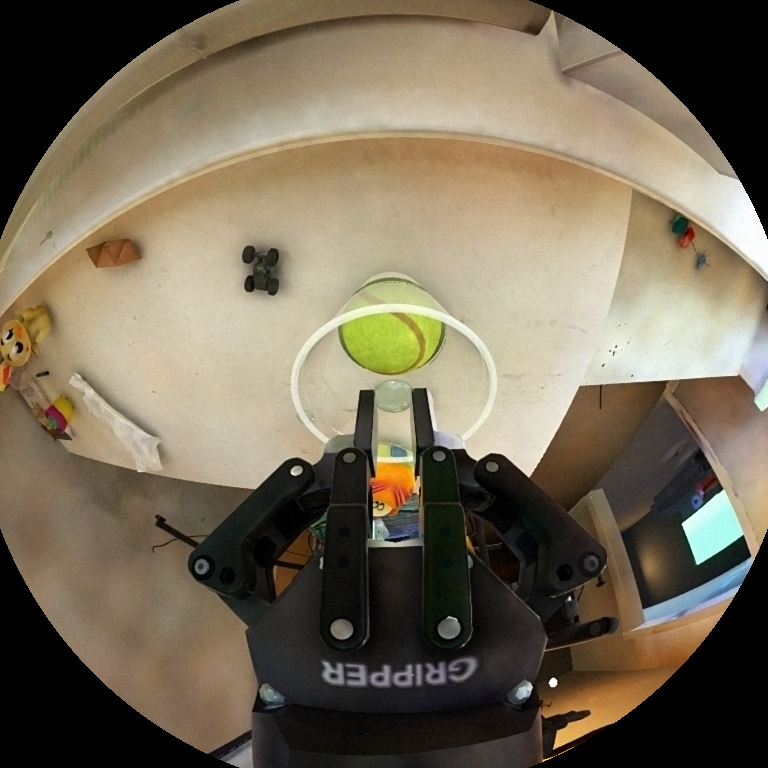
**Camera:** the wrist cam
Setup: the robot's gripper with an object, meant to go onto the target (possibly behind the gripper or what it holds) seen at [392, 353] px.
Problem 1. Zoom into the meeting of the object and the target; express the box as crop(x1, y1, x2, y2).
crop(330, 320, 450, 440)
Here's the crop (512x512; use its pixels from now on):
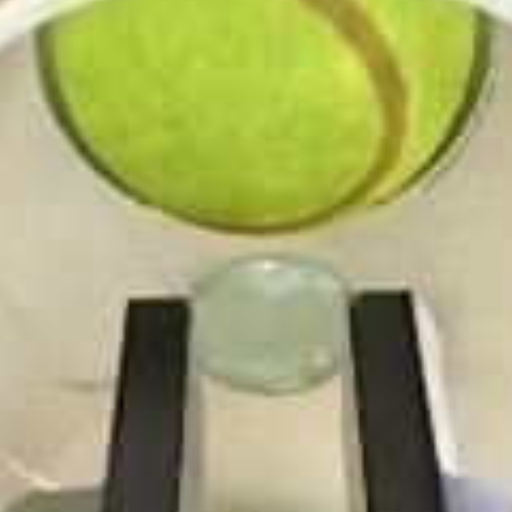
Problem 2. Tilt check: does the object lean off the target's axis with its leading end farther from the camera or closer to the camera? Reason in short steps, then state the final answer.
If it were straight, the object would be seen about 42° from end-on
It's seen about 47° from end-on
Its rear end leans 47 - 42 = 5° farther from the camera, so its leading end points closer to the camera
Final answer: closer
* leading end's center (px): [272, 306]
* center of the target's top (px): [267, 143]
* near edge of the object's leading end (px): [269, 242]
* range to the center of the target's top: 15.9 cm
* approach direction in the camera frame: [0.00, -0.64, 0.77]
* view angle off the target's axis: 34 degrees
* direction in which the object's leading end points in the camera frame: [0.01, -0.71, 0.71]
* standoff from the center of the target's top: 30.4 mm
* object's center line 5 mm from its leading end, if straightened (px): [273, 336]
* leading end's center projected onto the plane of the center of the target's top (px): [266, 153]
